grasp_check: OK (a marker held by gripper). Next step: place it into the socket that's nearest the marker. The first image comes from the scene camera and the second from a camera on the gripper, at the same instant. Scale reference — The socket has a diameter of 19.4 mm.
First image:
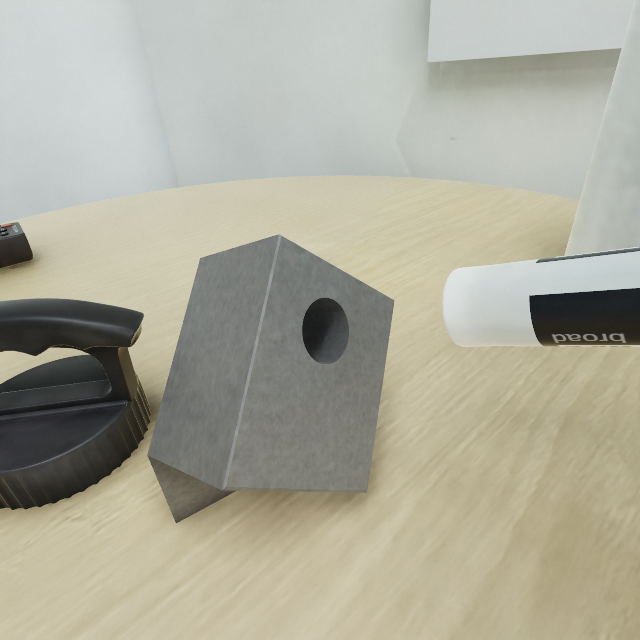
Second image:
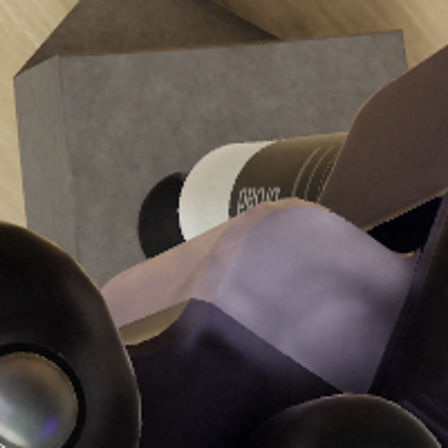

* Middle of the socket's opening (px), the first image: (326, 331)
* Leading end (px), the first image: (460, 307)
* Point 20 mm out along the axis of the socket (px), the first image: (383, 329)
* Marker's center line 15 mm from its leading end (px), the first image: (529, 303)
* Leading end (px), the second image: (243, 210)
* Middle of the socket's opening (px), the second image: (194, 227)
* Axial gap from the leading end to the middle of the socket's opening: 38.4 mm
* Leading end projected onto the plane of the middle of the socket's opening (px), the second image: (158, 208)
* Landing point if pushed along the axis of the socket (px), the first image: (339, 315)
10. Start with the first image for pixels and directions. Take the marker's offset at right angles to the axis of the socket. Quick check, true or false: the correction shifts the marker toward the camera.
True
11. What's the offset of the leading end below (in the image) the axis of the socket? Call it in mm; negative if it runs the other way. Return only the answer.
-4.3
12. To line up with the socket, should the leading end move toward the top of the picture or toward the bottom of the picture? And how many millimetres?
Down, 4.3 mm
